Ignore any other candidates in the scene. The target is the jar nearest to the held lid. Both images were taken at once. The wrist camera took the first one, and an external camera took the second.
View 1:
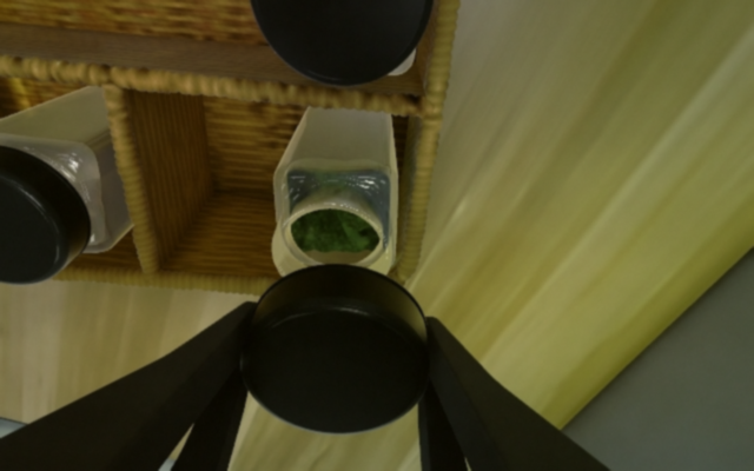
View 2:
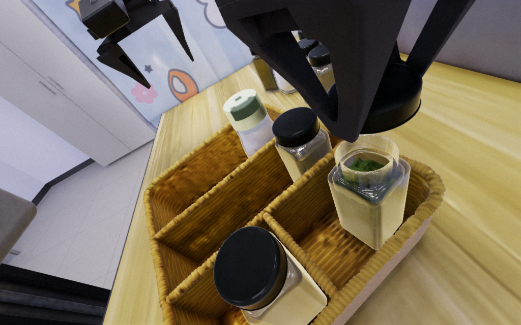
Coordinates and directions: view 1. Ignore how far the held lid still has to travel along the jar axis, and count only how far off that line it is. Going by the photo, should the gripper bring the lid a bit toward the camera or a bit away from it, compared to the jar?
A bit toward the camera, 1.4 mm.

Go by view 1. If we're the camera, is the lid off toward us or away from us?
away from us

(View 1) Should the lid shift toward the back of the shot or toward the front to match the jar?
Toward the front

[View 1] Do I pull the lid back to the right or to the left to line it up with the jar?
left

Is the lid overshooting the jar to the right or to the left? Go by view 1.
right
